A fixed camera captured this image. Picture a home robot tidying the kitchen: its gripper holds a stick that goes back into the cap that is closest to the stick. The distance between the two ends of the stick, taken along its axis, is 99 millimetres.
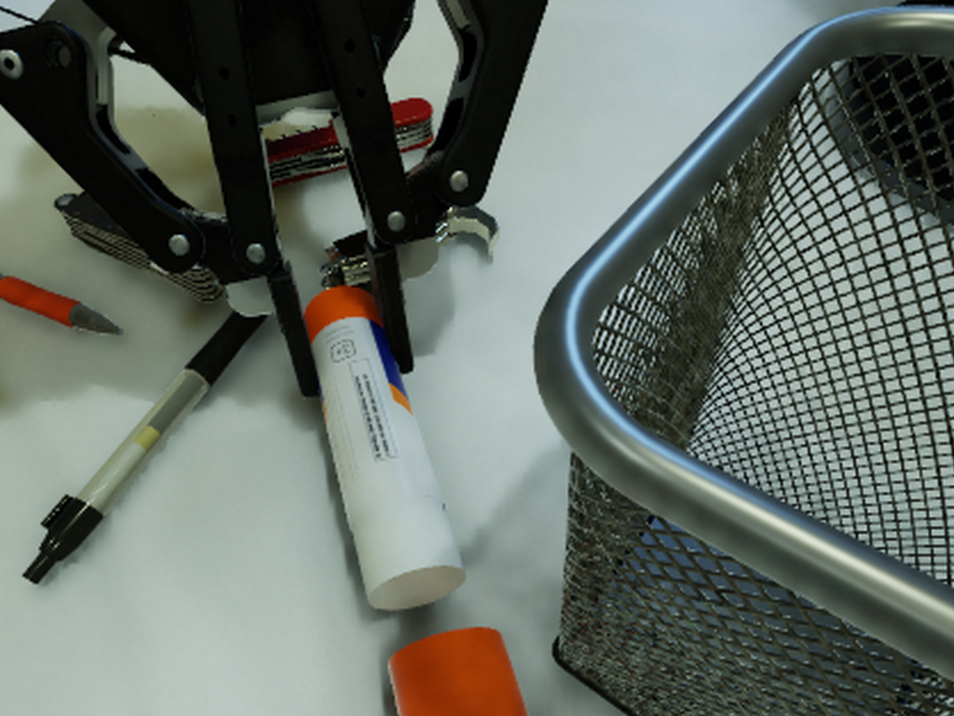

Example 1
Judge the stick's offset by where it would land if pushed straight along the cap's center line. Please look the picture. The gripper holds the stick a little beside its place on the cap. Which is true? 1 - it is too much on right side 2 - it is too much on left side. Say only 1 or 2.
2

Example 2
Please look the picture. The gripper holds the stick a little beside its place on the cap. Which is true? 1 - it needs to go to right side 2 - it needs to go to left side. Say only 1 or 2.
1

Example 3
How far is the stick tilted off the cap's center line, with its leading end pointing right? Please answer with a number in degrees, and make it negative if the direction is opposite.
1

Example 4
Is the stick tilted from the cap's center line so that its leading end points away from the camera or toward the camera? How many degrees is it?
1 degree away

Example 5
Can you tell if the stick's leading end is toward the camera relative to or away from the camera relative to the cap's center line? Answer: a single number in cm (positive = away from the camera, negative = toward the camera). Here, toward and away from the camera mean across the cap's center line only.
-0.18

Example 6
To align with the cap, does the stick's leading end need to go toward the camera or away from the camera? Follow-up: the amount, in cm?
0.18 cm away

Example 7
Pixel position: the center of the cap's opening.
(444,650)

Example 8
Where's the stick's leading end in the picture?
(417,589)

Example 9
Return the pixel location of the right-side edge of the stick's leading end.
(466,575)

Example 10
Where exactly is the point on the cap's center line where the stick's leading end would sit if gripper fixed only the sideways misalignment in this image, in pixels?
(428,589)

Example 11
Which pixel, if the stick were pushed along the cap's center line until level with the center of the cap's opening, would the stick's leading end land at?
(433,650)

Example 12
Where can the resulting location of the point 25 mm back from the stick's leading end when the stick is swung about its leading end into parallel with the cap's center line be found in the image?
(395,504)
